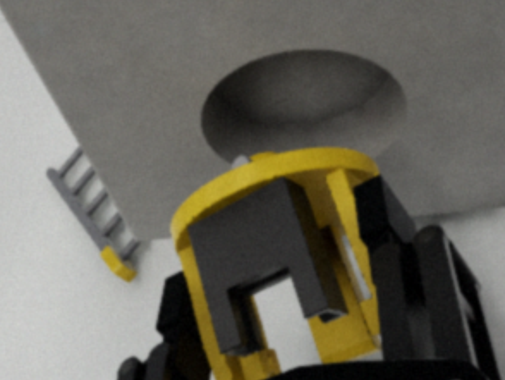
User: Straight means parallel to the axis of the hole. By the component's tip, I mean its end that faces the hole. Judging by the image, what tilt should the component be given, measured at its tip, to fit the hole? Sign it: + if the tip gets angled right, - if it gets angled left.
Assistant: 14°
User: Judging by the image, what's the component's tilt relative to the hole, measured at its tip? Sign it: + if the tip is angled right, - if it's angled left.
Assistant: -14°
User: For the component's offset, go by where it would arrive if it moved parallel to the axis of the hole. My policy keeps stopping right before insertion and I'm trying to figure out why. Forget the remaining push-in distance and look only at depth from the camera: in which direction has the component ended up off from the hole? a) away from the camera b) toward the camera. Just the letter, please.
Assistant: b
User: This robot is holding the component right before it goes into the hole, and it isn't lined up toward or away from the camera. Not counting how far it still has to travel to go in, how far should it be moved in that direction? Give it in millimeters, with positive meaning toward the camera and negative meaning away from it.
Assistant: -3 mm
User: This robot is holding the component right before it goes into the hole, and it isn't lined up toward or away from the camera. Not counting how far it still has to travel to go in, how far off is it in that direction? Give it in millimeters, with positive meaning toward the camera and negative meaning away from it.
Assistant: +3 mm
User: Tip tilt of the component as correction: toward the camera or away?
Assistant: As correction, the tip should be tilted 8° away from the camera.
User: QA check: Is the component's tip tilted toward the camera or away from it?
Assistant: The tip is tilted 8° toward the camera.
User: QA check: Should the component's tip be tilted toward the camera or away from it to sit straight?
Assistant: The tip should be tilted 8° away from the camera.
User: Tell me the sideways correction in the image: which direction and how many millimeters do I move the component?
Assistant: Right, 13 mm
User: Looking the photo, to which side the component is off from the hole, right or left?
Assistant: Left
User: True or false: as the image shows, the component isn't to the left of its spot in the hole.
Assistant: False
